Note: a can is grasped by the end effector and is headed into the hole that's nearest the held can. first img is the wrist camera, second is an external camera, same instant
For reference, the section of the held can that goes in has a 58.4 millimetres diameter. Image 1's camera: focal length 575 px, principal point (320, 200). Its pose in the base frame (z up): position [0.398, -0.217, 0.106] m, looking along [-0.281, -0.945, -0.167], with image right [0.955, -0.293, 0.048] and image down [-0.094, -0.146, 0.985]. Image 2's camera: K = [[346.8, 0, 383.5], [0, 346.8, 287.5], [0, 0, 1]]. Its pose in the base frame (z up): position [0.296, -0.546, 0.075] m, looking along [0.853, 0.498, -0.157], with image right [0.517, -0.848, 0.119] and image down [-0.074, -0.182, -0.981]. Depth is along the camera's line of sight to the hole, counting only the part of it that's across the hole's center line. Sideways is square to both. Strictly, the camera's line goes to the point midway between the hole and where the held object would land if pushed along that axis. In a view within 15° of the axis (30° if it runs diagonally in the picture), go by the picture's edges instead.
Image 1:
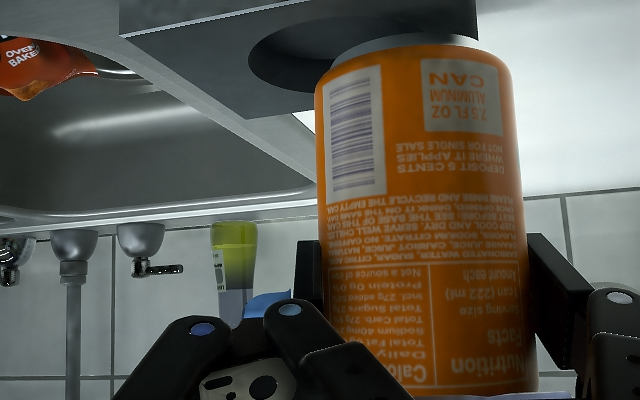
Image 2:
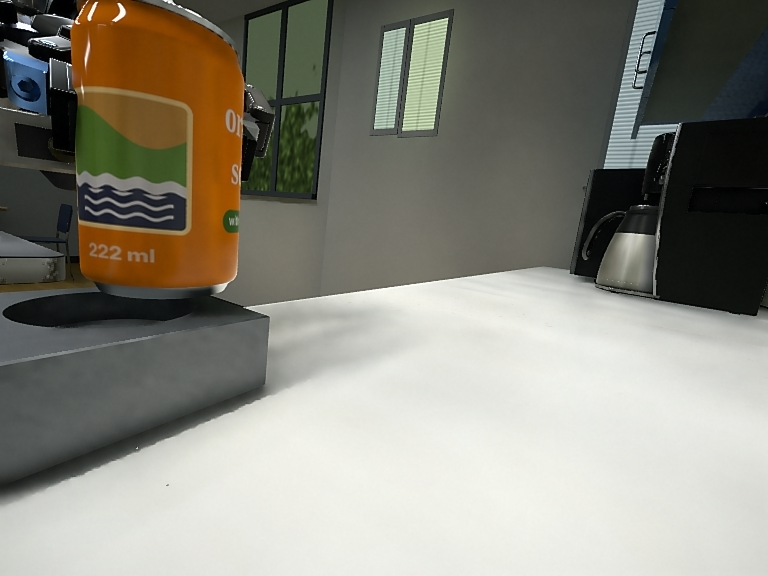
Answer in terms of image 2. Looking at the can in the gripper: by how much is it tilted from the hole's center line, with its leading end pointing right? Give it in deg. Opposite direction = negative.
1

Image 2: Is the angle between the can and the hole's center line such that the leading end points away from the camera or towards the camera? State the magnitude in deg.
Away, 1°

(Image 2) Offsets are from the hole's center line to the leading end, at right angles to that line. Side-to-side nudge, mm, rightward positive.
-19 mm

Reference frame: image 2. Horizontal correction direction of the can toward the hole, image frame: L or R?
L

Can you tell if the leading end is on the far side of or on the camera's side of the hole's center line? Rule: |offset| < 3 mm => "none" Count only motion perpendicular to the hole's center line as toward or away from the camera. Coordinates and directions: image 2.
Far side

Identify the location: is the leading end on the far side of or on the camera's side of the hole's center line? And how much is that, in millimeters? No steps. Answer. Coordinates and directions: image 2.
Far side, 10 mm

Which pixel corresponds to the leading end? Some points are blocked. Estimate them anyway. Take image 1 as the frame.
(409, 66)

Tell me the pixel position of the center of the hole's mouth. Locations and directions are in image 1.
(341, 61)

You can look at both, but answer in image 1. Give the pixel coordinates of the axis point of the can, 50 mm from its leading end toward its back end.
(418, 230)

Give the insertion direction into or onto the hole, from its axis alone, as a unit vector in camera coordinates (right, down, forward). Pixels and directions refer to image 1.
[-0.05, -0.98, 0.17]

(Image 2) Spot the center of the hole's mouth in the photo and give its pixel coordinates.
(111, 306)

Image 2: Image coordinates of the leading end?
(166, 287)

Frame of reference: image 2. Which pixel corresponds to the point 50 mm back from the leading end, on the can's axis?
(166, 173)

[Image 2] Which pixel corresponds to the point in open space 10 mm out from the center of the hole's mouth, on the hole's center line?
(111, 282)

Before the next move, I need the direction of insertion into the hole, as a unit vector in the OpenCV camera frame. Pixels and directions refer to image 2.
[-0.12, 0.98, 0.16]

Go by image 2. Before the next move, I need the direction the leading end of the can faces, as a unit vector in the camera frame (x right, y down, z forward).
[-0.11, 0.98, 0.17]

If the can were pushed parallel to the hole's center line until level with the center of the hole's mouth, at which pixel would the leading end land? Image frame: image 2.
(166, 300)

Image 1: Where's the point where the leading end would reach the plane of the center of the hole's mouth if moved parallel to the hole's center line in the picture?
(407, 47)

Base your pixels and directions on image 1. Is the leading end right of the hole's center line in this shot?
Yes

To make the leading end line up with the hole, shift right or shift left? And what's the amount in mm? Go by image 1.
Left, 21 mm
